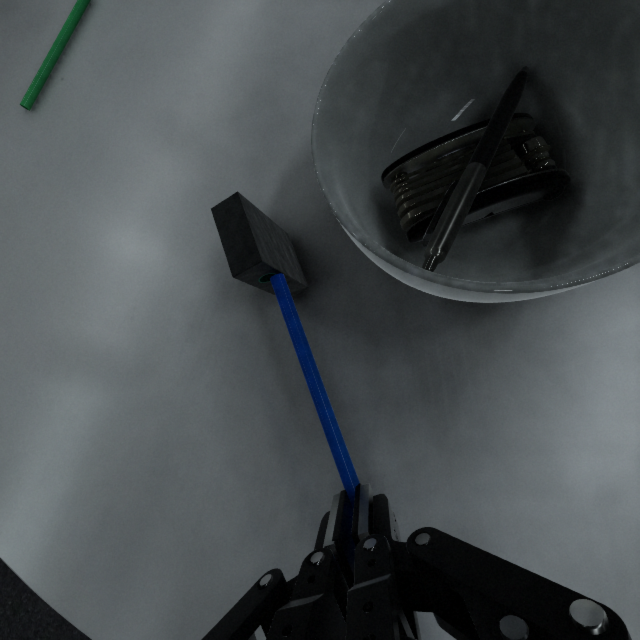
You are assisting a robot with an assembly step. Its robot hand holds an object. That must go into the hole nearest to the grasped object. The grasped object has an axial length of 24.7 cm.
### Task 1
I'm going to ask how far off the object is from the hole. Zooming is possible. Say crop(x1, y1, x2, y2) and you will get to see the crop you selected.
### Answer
crop(220, 250, 320, 350)
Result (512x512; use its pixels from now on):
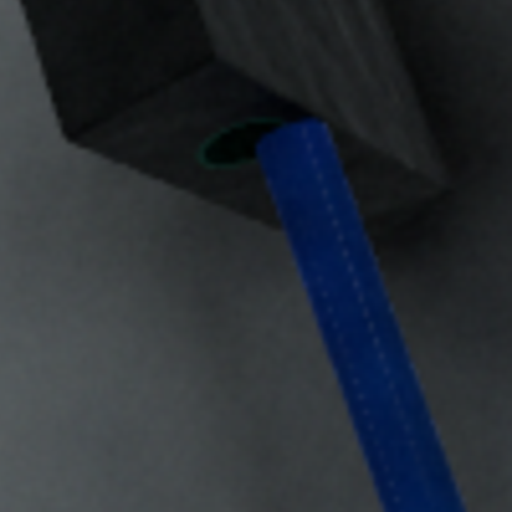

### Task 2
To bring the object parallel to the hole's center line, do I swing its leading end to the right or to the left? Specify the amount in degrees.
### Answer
0°

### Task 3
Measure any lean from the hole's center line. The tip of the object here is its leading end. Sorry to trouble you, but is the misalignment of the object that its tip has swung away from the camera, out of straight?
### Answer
No

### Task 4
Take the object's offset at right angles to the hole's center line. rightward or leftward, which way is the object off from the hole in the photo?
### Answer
rightward

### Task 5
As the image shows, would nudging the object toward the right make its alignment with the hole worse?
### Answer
Yes
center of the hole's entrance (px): [244, 143]
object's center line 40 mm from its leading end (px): [418, 484]
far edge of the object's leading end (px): [295, 149]
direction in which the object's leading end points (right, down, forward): [-0.35, -0.92, 0.19]
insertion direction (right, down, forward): [-0.35, -0.90, 0.26]
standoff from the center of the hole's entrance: 1 mm
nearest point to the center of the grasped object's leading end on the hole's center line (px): [246, 150]
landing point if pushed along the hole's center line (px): [288, 130]
